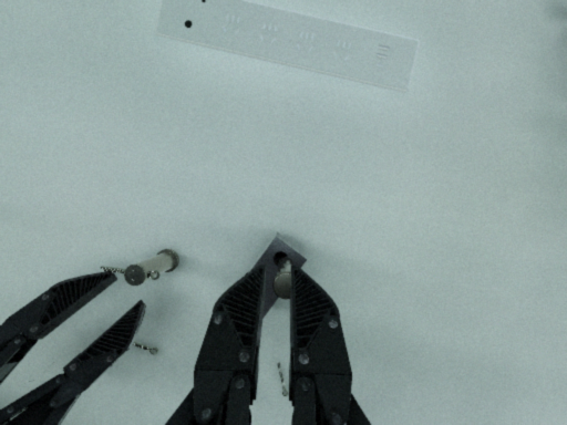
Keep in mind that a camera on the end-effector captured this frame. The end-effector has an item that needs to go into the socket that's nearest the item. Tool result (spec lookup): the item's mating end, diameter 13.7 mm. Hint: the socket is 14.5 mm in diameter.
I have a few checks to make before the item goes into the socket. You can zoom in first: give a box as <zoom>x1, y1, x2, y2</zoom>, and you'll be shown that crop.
<zoom>230, 190, 350, 310</zoom>
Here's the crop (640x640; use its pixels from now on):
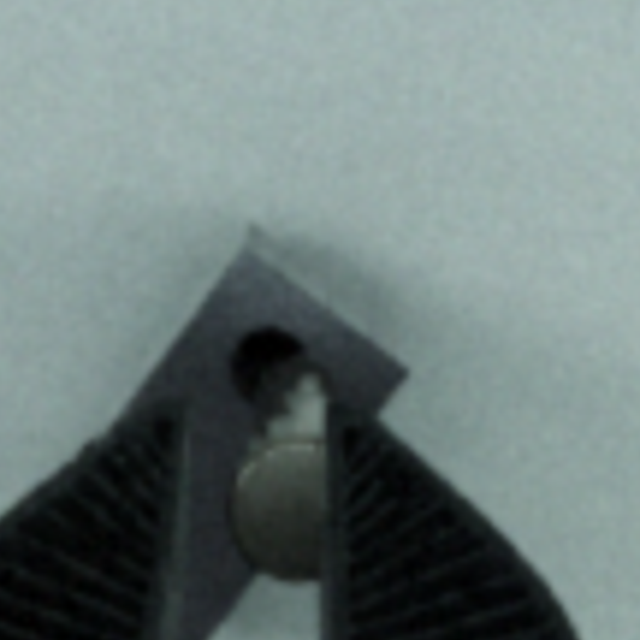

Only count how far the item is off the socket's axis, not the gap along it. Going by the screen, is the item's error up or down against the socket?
The error is down on the screen.

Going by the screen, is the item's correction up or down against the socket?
The correction is up on the screen.

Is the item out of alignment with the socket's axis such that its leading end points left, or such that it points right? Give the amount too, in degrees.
0°

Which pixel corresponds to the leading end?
(297, 397)

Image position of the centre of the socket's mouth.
(269, 367)

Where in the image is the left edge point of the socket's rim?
(229, 367)

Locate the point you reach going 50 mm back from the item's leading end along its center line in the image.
(300, 481)

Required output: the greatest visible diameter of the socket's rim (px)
81 px

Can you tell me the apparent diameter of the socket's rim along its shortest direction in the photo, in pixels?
80 px

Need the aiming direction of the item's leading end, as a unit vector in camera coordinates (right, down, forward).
[0.00, -0.01, 1.00]

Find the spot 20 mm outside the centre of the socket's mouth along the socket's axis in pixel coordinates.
(267, 392)

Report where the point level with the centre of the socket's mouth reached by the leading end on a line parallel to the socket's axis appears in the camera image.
(296, 379)
